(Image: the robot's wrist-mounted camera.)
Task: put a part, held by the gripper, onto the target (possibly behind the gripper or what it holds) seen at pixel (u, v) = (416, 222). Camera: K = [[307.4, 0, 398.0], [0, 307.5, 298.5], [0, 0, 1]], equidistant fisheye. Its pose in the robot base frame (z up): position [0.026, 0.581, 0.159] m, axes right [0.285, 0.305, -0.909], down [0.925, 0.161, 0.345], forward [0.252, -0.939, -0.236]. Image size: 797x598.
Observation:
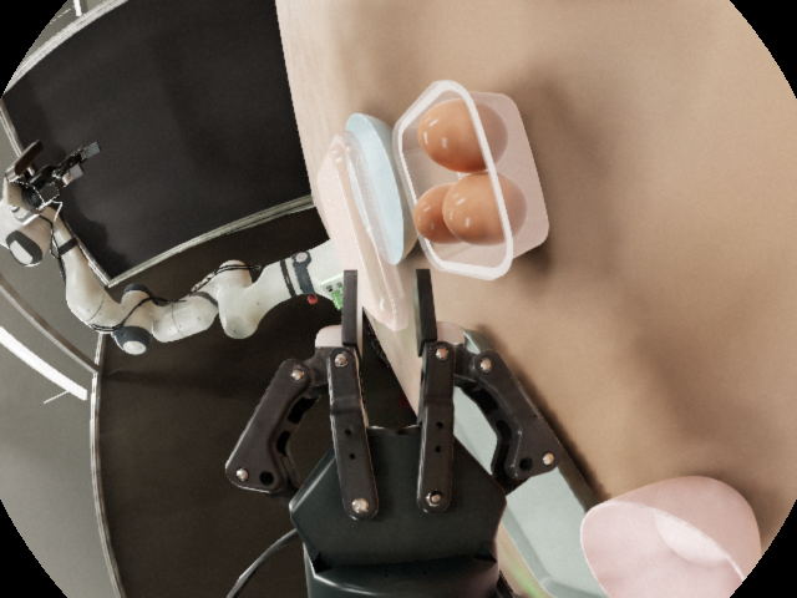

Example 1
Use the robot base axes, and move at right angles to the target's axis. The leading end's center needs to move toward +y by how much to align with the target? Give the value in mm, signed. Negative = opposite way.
0.5

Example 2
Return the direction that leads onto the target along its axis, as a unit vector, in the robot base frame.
[0.00, 0.00, -1.00]

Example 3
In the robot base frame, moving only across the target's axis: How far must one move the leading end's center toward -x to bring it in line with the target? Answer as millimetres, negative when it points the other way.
-4.3

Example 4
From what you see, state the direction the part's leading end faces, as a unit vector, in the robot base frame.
[0.01, -0.01, -1.00]

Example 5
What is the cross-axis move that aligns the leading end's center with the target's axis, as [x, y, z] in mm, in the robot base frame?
[4.3, 0.5, 0.0]

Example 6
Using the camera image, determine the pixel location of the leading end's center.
(361, 231)

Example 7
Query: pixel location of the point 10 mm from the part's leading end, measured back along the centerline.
(344, 237)

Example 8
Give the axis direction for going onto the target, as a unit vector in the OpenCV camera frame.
[0.91, -0.34, 0.24]

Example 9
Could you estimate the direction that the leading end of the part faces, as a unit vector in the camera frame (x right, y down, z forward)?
[0.91, -0.34, 0.25]

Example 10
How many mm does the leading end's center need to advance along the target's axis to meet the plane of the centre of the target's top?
33.9 mm

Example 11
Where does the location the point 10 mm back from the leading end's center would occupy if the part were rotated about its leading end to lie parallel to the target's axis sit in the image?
(344, 237)

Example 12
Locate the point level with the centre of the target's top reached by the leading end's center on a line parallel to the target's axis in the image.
(413, 215)
